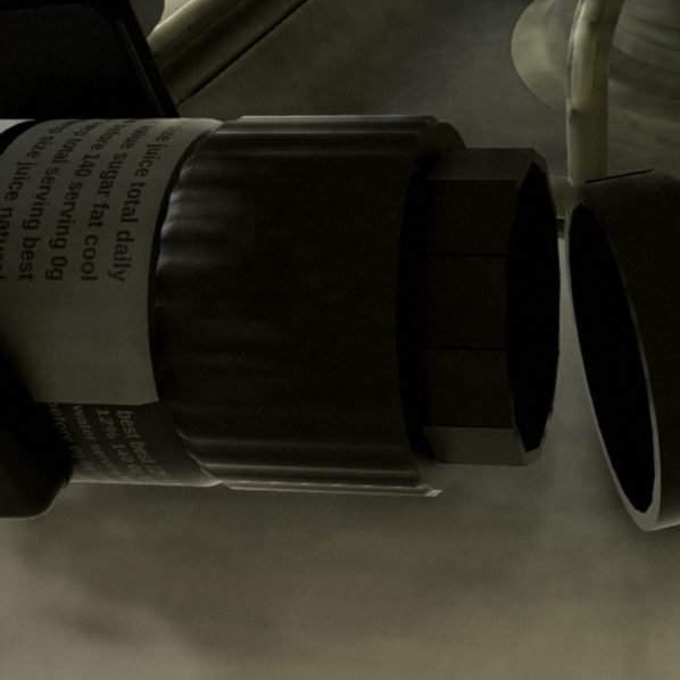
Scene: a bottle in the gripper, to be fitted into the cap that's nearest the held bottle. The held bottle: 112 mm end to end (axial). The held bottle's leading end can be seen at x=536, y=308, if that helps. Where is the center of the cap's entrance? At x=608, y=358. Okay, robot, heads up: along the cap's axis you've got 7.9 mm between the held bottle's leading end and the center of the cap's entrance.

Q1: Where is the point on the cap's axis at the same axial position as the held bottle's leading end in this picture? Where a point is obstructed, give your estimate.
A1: x=542, y=372
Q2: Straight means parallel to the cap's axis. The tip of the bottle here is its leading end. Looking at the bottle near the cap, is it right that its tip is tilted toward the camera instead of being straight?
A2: Yes
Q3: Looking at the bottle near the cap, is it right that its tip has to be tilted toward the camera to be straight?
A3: No
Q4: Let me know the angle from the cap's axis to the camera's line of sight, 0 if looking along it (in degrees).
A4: 79
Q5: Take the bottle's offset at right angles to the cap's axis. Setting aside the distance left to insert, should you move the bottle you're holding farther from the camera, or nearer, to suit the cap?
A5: Farther
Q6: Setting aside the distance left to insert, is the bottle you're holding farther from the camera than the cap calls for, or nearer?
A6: Nearer
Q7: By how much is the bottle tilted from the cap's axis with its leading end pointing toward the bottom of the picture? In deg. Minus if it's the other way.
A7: 12
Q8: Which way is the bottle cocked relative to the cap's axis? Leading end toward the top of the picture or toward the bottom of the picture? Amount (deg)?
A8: 12 degrees down
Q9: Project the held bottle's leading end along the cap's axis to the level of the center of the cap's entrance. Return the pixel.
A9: x=604, y=294
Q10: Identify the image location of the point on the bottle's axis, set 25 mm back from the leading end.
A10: x=323, y=305
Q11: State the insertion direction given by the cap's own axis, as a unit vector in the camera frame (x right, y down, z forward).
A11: [0.97, -0.20, 0.17]
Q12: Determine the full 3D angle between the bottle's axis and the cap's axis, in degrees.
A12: 21
